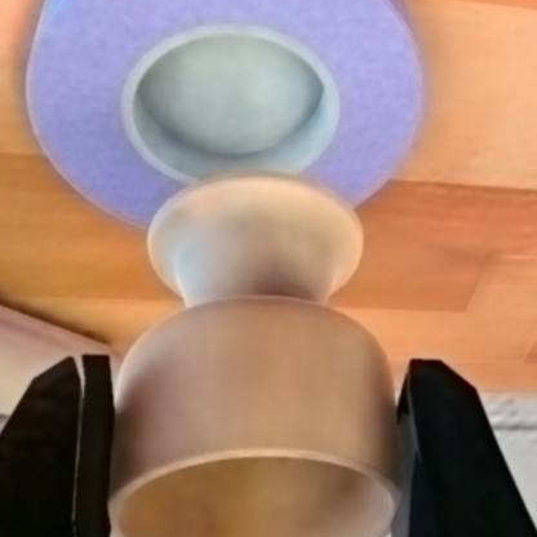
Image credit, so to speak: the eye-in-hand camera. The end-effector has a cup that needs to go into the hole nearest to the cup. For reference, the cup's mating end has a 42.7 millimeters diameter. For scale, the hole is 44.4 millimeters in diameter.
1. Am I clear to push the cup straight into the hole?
Not yet. Move the cup 0.5 cm left and 0.2 cm closer to the camera. Then push it straight in.
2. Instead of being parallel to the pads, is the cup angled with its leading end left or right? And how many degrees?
Left, 1°
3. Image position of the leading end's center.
(256, 243)
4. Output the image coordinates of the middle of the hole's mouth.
(232, 114)
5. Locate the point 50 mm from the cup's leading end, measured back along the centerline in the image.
(257, 485)
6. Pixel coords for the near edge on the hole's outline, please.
(229, 34)
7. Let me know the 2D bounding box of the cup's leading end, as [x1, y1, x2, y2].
[148, 168, 363, 306]
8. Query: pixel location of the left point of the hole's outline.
(133, 116)
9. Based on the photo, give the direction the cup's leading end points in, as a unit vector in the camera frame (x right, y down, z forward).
[-0.07, -0.71, 0.70]
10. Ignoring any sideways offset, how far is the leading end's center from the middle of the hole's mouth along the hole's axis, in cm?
3.7 cm
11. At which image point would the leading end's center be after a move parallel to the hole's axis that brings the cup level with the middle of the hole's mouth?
(252, 121)
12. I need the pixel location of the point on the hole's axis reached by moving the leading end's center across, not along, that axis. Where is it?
(233, 236)
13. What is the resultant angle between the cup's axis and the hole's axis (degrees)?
2°
